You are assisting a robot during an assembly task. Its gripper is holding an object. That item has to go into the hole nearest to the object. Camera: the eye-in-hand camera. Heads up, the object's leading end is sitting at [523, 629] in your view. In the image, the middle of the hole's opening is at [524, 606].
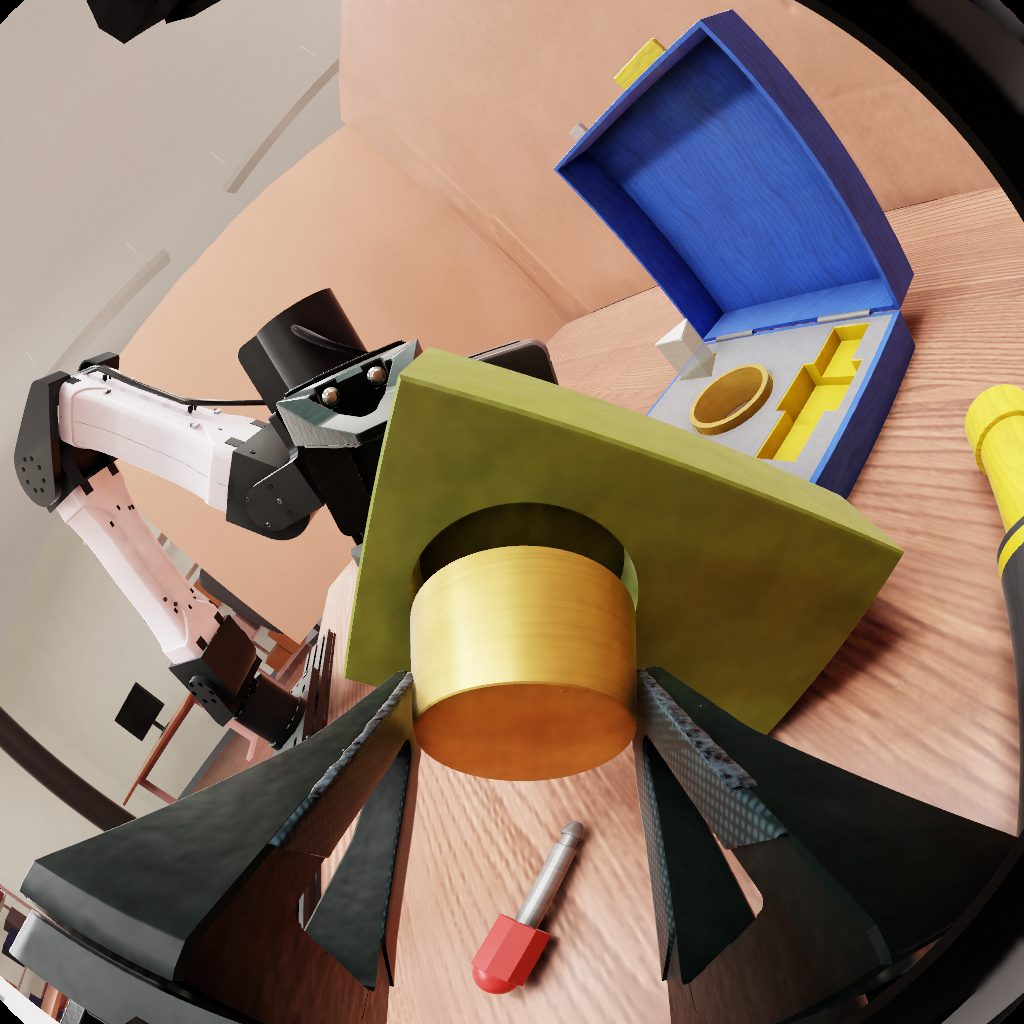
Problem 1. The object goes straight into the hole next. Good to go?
Not yet. Swing the object's back end 9° toward the camera, pivoting on its leading end. Then push it straight in.
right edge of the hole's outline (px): [637, 600]
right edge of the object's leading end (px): [634, 624]
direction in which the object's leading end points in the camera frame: [0.00, -0.60, 0.80]
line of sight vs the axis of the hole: 38°
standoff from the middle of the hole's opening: 8.6 mm
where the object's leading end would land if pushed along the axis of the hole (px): [522, 606]
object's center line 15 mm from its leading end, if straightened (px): [524, 678]
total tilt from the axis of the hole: 9°
